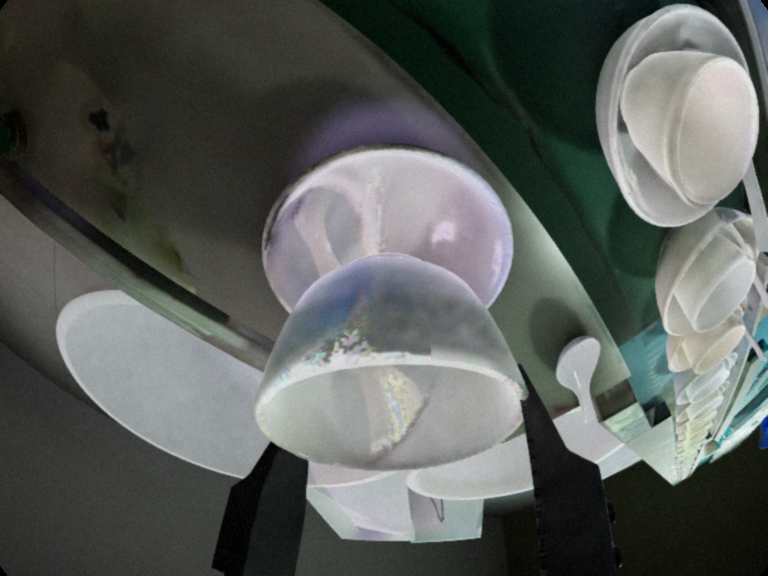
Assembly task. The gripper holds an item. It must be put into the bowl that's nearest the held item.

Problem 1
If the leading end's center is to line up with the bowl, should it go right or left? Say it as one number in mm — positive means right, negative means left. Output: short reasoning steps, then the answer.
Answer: Leading end at (387, 300), bowl at (388, 271)
Gap along the axis ≈ 4.3 mm
Pushed straight in, it lands at (386, 291)
Its miss has a component of 2.7 px left
Scale that way ≈ 2.85 px/mm
Offset = 2.7 / 2.85 = 0.9 mm
Answer: +0.9

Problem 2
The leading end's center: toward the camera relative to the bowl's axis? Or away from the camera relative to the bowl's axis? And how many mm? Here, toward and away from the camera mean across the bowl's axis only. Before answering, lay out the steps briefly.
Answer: Leading end at (387, 300), bowl at (388, 271)
Gap along the axis ≈ 4.3 mm
Pushed straight in, it lands at (386, 291)
Its miss has a component of 20.4 px away from the camera
Scale that way ≈ 2.19 px/mm
Offset = 20.4 / 2.19 = 9.3 mm
Answer: 9.3 mm away

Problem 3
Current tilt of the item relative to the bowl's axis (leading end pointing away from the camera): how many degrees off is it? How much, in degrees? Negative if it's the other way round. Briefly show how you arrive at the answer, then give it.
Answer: Leading end at (387, 300)
50 mm back along its center line: (392, 436)
If it were straight, that would be at (391, 434)
The difference has a component of 1.8 px away from the camera
At about 1.5 px/mm, that's 1.8 / 1.5 = 1.2 mm
Its rear end leans asin(1.2 / 50) = 1° that way, so its leading end points toward the camera
Answer: -1

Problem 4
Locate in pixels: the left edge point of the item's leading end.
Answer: (327, 302)

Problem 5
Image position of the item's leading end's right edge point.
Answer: (446, 297)

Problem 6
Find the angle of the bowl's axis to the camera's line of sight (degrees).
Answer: 38

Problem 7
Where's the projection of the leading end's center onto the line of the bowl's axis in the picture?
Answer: (389, 279)
